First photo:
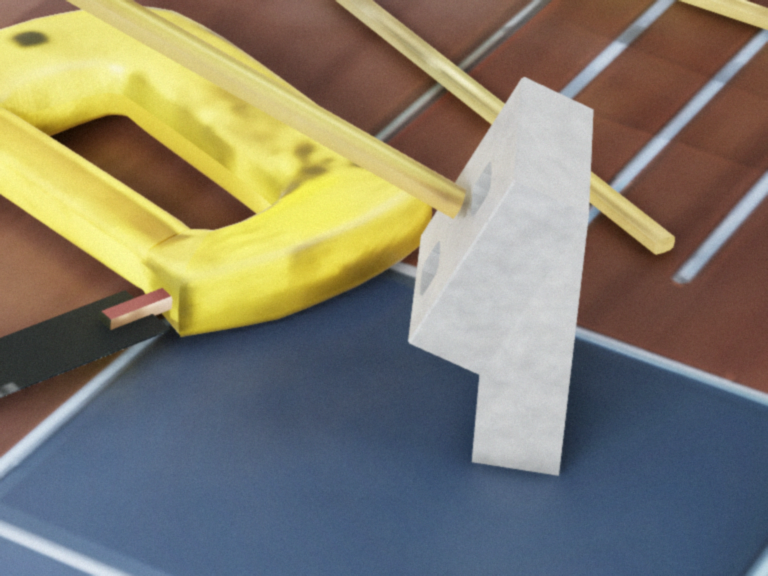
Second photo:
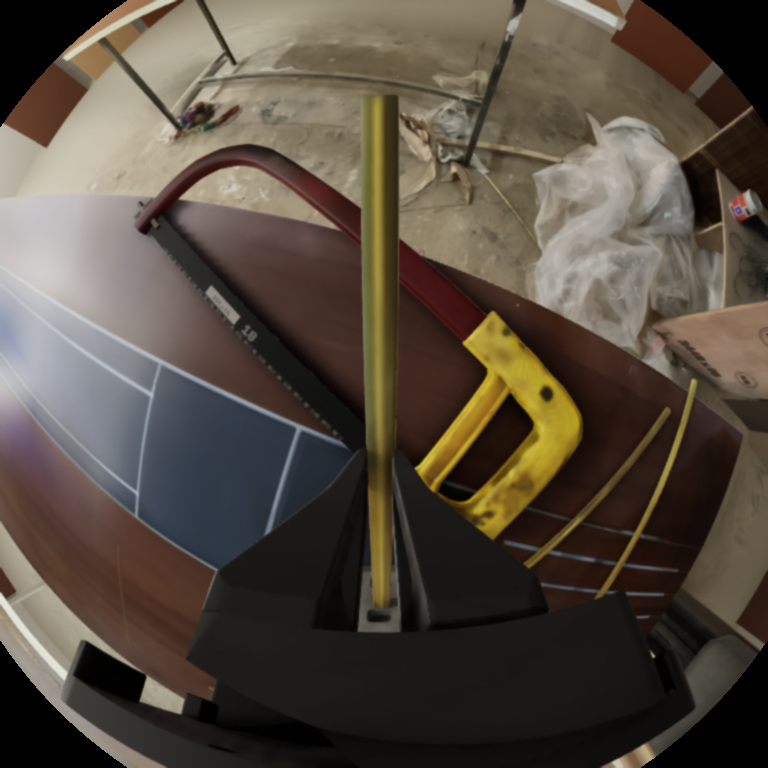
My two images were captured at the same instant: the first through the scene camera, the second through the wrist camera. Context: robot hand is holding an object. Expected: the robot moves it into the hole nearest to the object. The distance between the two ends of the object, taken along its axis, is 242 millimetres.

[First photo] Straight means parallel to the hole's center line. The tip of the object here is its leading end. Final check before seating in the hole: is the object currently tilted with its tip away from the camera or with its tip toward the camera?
It is tilted with its tip 5° toward the camera.
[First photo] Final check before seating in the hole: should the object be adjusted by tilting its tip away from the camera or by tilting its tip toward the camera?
It should be adjusted by tilting its tip 5° away from the camera.
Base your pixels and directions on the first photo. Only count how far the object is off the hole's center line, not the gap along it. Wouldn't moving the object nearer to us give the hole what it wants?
Yes
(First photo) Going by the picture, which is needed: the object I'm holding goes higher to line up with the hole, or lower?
higher
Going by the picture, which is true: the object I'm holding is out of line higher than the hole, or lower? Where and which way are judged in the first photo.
lower
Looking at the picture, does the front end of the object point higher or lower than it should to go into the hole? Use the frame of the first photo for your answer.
lower
